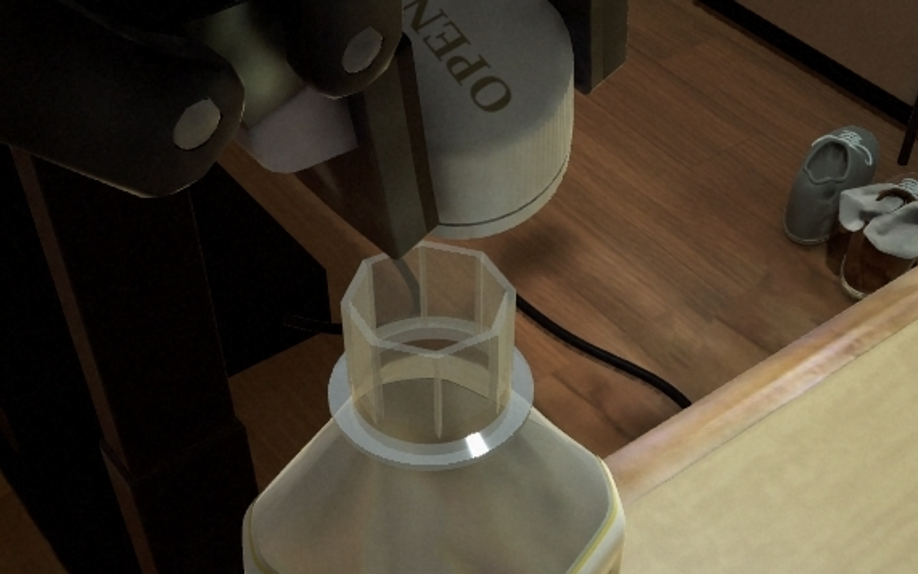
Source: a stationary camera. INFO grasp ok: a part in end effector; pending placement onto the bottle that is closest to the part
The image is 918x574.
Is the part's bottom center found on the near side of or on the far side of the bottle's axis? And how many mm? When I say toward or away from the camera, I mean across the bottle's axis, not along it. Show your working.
Bottom at (460, 142), bottle at (429, 296)
Gap along the axis ≈ 21.0 mm
Pushed straight on, it lands at (461, 255)
Its miss has a component of 39.8 px to the far side
Scale that way ≈ 4.44 px/mm
Offset = 39.8 / 4.44 = 9.0 mm
Answer: far side, 9.0 mm
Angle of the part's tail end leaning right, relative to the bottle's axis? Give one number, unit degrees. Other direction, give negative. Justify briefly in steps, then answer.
Bottom at (460, 142)
20 mm back along its center line: (455, 56)
If it were straight, that would be at (460, 14)
The difference has a component of 5.9 px left
At about 7.86 px/mm, that's 5.9 / 7.86 = 0.8 mm
Its tail end leans asin(0.8 / 20) = 2° that way, so its bottom points right
Answer: -2
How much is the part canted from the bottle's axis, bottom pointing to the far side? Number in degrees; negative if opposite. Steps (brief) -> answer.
If it were straight, the part would be seen about 54° from end-on
It's seen about 32° from end-on
Its tail end leans 54 - 32 = 22° to the near side, so its bottom points to the far side
Answer: 22
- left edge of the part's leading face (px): (349, 144)
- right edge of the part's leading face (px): (571, 139)
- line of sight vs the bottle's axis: 47 degrees
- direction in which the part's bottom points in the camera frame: [-0.02, 0.36, 0.93]
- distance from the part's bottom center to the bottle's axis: 10.2 mm
